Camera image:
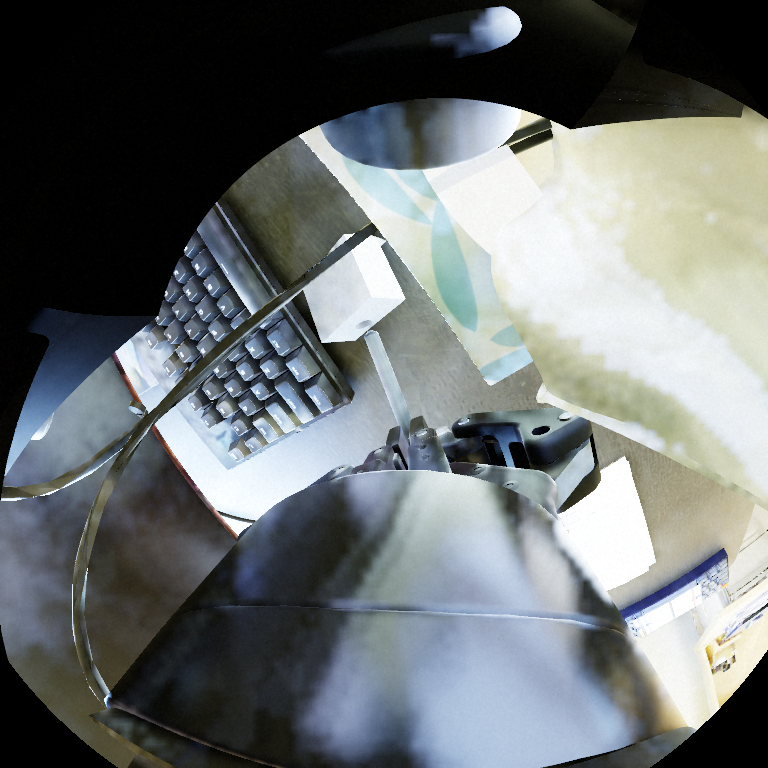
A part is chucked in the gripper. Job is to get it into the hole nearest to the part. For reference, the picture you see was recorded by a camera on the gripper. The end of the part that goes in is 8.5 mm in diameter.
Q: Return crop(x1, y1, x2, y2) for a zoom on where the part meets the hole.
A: crop(330, 280, 430, 380)
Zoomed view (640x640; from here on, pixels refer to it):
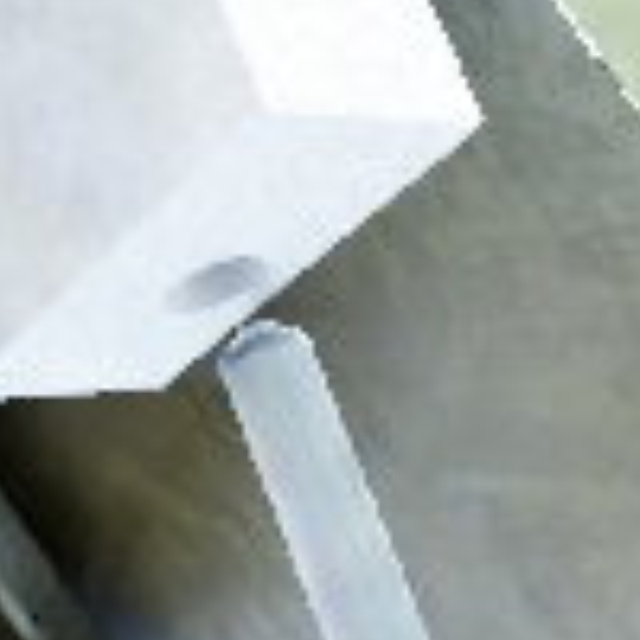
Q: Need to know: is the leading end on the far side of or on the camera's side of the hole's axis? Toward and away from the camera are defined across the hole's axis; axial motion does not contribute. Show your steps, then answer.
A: Leading end at (253, 327), hole at (215, 285)
Gap along the axis ≈ 1.8 mm
Pushed straight in, it lands at (246, 310)
Its miss has a component of 35.0 px away from the camera
Scale that way ≈ 3.88 px/mm
Offset = 35.0 / 3.88 = 9.0 mm
Final answer: Far side
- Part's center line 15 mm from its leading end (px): (310, 472)
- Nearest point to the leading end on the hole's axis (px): (222, 302)
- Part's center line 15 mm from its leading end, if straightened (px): (312, 471)
